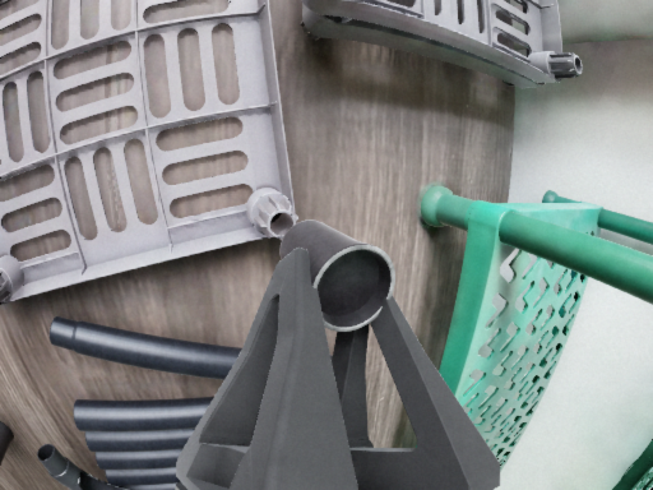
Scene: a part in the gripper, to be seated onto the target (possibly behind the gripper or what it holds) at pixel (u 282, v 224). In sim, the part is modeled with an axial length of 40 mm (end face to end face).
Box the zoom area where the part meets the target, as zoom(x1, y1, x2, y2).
zoom(230, 190, 380, 340)
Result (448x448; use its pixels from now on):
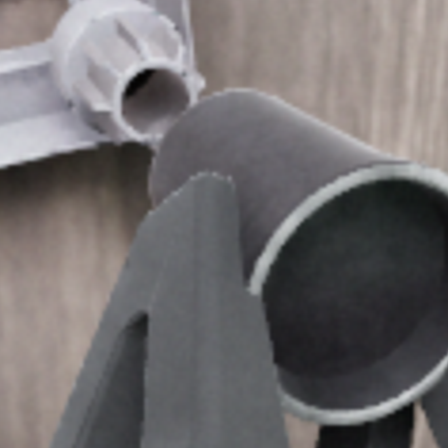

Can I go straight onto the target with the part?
Not yet. Swing the part's back end 3° to the left, pivoting on its leading end. Move the part 2.0 mm to the left and 1.9 mm toward the top of the picture. Then push it straight on.
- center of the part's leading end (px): (229, 171)
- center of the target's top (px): (156, 102)
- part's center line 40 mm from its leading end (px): (376, 302)
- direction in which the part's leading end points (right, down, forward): [-0.41, -0.31, 0.86]
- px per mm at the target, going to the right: 6.1
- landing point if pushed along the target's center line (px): (169, 112)
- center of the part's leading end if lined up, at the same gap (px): (214, 158)
